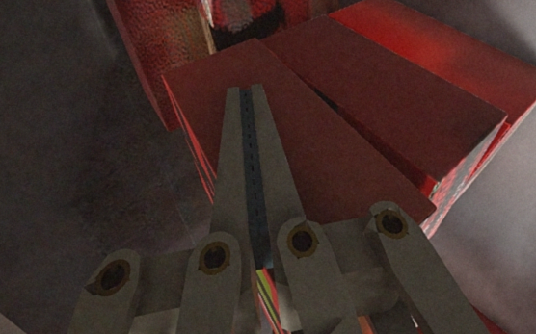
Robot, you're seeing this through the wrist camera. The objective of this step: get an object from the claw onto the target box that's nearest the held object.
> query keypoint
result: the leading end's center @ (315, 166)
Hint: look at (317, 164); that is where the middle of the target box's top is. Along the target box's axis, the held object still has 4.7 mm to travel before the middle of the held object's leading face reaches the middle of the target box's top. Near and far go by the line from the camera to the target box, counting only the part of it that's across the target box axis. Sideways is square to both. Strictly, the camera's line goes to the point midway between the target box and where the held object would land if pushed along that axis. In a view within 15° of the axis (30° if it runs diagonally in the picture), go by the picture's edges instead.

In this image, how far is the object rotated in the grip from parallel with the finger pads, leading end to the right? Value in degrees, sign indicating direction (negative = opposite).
66
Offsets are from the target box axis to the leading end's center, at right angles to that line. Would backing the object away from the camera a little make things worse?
No
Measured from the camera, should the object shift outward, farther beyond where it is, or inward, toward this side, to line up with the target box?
Outward
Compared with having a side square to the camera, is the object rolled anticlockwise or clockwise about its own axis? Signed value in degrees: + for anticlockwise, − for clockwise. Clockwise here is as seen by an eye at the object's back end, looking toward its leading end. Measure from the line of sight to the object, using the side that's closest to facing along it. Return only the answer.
24
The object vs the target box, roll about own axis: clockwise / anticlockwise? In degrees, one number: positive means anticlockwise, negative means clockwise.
-2
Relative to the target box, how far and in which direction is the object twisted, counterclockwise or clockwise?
It's twisted 2° clockwise.
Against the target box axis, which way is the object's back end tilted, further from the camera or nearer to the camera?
Further
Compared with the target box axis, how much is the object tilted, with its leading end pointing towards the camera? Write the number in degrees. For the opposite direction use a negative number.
3
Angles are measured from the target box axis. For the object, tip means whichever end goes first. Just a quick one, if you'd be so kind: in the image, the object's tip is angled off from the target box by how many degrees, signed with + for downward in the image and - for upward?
+2°
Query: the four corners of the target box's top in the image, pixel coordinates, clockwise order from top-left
(256, 39), (439, 183), (380, 294), (266, 155)
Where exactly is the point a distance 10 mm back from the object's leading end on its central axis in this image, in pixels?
(301, 176)
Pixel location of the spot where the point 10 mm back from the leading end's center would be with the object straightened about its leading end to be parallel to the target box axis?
(301, 176)
